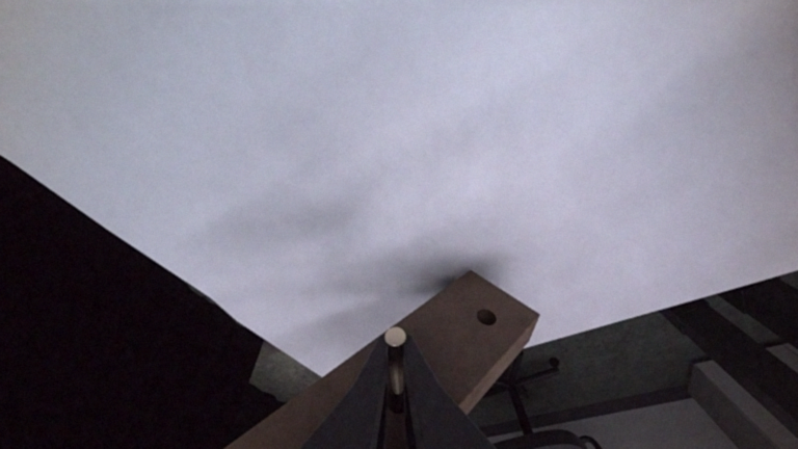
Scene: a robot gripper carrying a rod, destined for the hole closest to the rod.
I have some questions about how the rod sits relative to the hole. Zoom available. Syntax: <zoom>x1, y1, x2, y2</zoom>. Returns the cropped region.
<zoom>350, 320, 460, 430</zoom>
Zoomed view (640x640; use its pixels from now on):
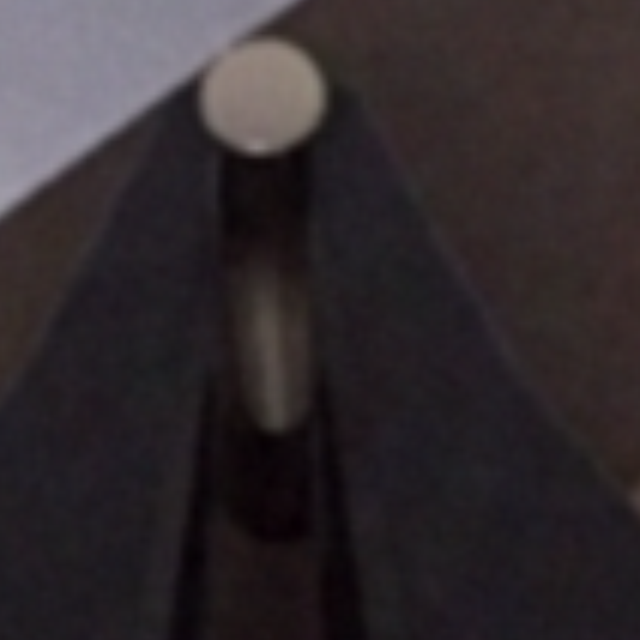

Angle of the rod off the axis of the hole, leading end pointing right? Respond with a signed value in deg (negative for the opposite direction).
-1

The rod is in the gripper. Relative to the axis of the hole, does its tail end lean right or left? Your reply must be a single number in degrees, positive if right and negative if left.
+1

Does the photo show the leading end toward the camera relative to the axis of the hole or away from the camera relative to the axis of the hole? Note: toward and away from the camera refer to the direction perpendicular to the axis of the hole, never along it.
away
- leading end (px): [277, 396]
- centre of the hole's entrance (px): [280, 458]
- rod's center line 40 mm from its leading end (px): [263, 94]
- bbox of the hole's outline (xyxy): [208, 379, 351, 543]
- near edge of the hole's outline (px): [288, 543]
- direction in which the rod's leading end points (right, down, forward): [0.02, 0.84, 0.54]
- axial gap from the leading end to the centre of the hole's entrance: 2.3 mm
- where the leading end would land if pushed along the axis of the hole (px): [278, 410]
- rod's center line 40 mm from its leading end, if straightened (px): [249, 99]
